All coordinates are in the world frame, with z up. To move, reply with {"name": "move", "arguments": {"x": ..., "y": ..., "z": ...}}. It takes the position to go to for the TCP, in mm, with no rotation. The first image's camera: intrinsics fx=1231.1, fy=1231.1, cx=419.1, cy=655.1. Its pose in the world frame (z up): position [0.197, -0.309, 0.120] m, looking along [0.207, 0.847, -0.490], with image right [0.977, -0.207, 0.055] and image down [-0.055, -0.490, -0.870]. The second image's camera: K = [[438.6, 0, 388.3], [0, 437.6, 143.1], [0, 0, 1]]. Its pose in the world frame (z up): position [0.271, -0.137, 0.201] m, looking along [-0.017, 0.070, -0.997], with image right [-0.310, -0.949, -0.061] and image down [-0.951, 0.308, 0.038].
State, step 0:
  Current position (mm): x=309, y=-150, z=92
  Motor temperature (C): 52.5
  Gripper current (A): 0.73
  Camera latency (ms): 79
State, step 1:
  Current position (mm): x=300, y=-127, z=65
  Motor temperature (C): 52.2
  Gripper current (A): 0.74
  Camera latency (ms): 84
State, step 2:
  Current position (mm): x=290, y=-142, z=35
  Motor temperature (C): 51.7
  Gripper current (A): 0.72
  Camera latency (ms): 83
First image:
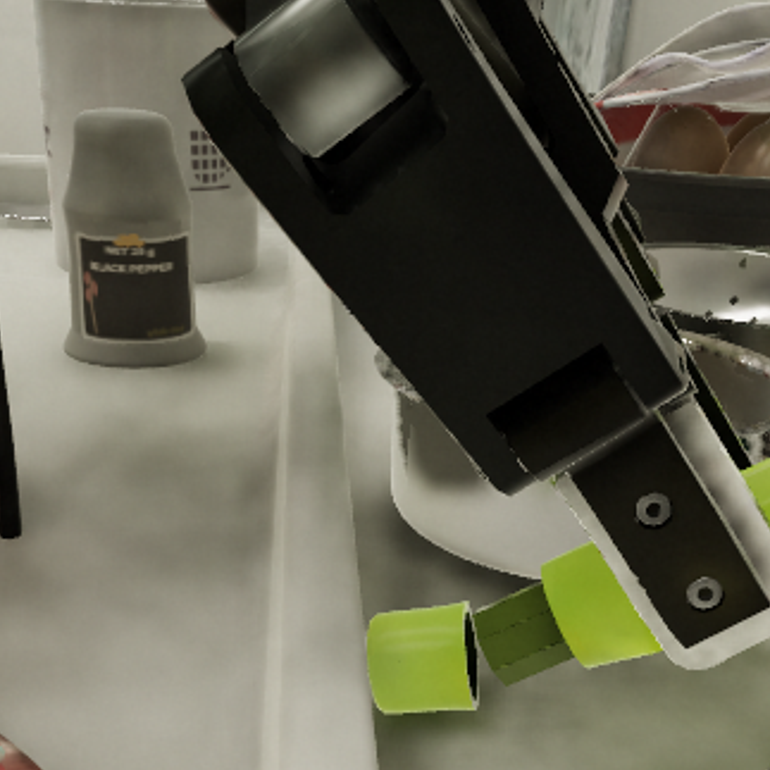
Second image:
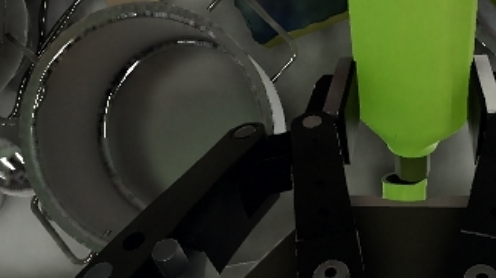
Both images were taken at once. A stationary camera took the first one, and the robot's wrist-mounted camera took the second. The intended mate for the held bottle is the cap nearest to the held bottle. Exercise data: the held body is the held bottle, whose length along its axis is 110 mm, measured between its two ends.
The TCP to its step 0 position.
{"name": "move", "arguments": {"x": 309, "y": -150, "z": 92}}
